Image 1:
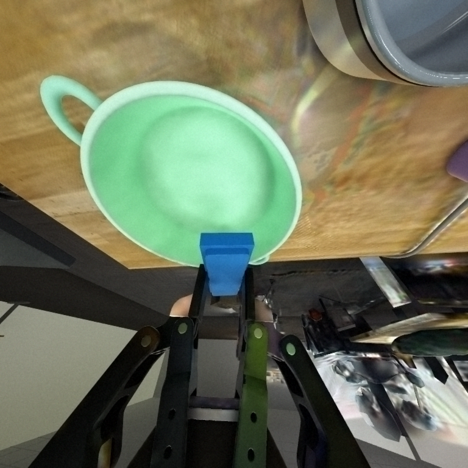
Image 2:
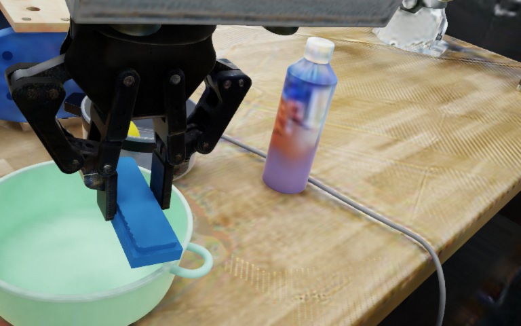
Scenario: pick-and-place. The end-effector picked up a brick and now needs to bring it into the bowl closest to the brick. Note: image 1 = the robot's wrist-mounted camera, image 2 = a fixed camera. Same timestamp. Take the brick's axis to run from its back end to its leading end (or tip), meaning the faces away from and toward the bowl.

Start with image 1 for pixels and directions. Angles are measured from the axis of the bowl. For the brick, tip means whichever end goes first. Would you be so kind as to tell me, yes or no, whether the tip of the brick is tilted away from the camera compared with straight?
No
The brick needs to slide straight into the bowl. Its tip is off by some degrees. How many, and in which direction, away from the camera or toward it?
3 degrees, toward the camera.
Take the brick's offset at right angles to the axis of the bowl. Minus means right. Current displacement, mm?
-26.8 mm
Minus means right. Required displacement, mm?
26.8 mm
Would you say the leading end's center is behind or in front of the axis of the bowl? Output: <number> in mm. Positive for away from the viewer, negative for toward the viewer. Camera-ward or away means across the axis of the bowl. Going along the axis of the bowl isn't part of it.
27.5
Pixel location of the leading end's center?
(225, 265)
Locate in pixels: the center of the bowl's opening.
(200, 222)
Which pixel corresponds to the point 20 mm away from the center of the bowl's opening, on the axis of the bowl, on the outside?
(194, 242)
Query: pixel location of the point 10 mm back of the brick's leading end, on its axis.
(225, 276)
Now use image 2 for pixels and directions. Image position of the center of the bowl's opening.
(85, 214)
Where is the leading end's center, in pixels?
(131, 212)
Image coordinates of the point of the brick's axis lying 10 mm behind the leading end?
(134, 201)
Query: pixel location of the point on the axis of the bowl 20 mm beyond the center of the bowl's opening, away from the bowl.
(85, 192)
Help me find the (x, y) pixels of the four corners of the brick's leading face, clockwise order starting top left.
(89, 171), (131, 169), (180, 259), (131, 269)
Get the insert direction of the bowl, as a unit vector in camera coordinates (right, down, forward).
[-0.19, 0.84, 0.51]
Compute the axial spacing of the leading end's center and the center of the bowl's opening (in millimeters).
20.2
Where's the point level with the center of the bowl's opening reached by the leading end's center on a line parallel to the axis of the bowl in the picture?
(130, 235)
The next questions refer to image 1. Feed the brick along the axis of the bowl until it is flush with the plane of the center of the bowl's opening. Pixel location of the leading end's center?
(227, 247)
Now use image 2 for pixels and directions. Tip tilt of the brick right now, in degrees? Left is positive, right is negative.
+7°
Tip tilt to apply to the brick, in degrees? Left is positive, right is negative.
-7°
